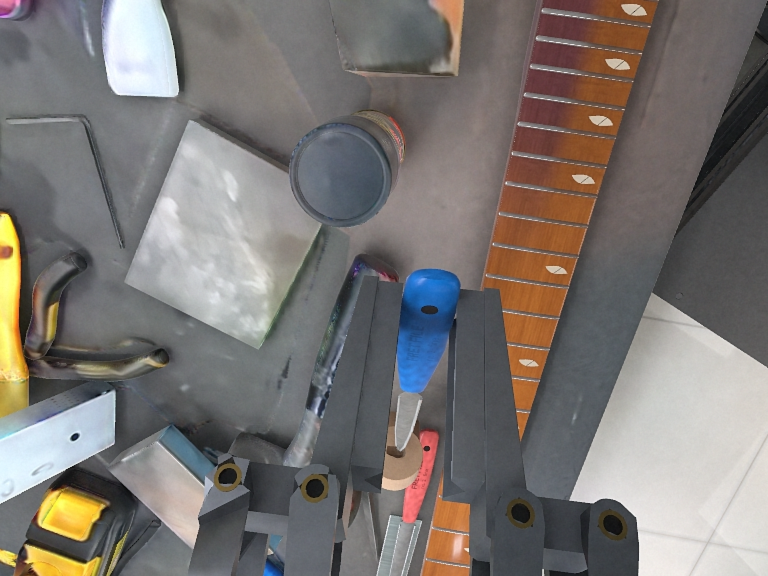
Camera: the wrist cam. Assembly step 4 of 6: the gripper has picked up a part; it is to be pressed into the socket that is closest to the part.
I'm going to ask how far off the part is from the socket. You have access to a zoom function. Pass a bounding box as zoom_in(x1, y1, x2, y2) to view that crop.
zoom_in(360, 410, 460, 510)
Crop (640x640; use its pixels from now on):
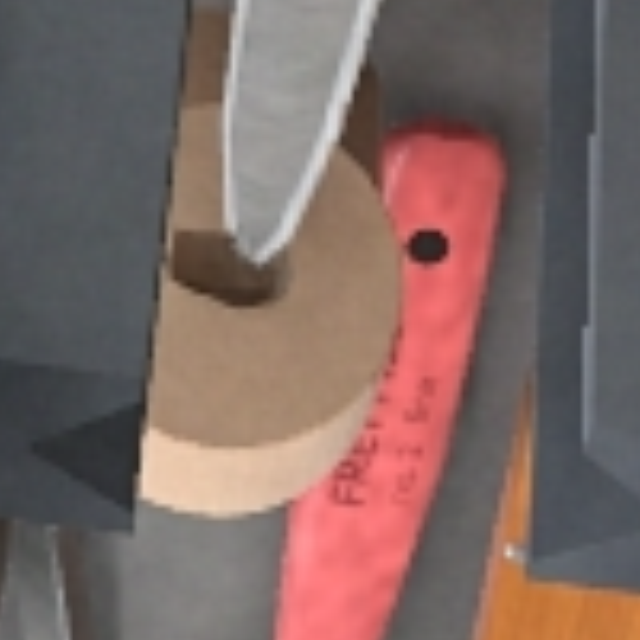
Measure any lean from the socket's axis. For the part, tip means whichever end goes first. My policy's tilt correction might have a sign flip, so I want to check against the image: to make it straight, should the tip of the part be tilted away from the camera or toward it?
The tip should be tilted toward the camera.
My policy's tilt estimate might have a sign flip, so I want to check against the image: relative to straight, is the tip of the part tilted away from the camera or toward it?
The tip is tilted away from the camera.
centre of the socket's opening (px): (229, 270)
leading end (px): (254, 258)
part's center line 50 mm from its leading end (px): (284, 111)
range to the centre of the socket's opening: 32.7 cm
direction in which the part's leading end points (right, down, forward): [-0.02, 0.52, 0.85]
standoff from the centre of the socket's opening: 4.8 mm
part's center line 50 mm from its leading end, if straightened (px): (294, 61)
